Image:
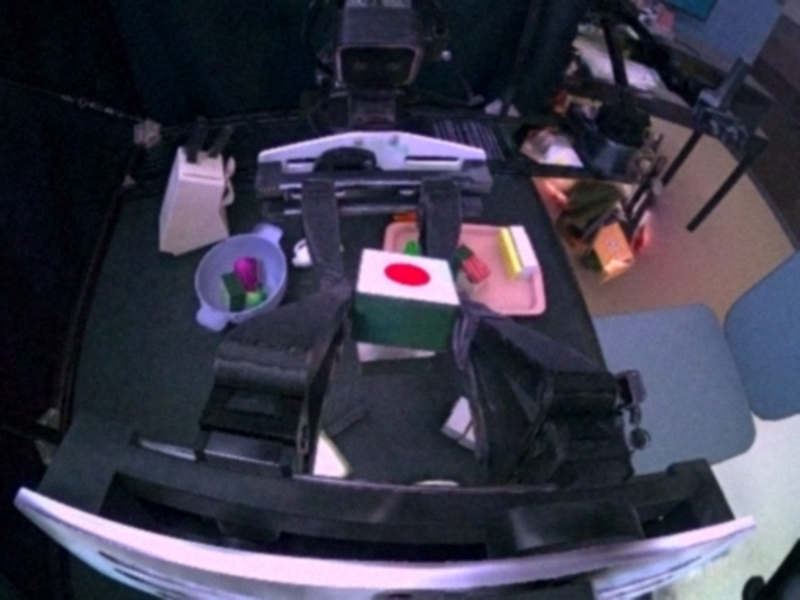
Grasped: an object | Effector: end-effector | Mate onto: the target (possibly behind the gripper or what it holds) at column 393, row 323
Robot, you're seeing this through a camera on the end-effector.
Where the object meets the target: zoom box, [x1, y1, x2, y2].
[220, 230, 480, 490]
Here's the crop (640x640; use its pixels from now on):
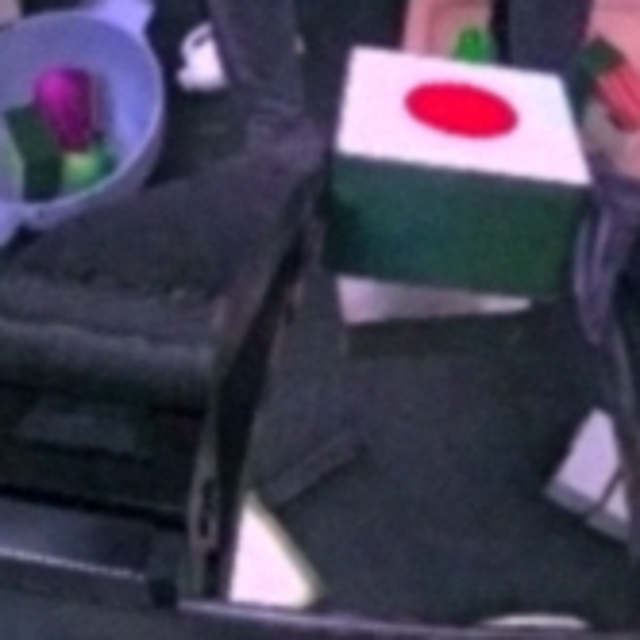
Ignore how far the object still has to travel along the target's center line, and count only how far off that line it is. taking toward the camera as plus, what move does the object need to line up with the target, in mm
-11.8 mm
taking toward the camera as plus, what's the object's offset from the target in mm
+11.8 mm
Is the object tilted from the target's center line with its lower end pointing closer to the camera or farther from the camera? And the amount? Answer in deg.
closer, 30°
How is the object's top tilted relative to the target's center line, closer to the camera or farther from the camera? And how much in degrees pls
farther, 30°
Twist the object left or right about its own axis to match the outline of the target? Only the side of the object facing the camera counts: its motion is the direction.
right
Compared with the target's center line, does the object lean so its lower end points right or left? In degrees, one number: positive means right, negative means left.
-1
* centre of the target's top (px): (427, 229)
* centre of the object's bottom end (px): (439, 222)
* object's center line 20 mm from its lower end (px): (459, 118)
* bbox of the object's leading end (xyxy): [317, 151, 560, 305]
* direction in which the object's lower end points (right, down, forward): [-0.16, 0.85, 0.50]
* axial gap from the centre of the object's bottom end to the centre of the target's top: 27.4 mm
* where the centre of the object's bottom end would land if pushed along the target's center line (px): (427, 284)
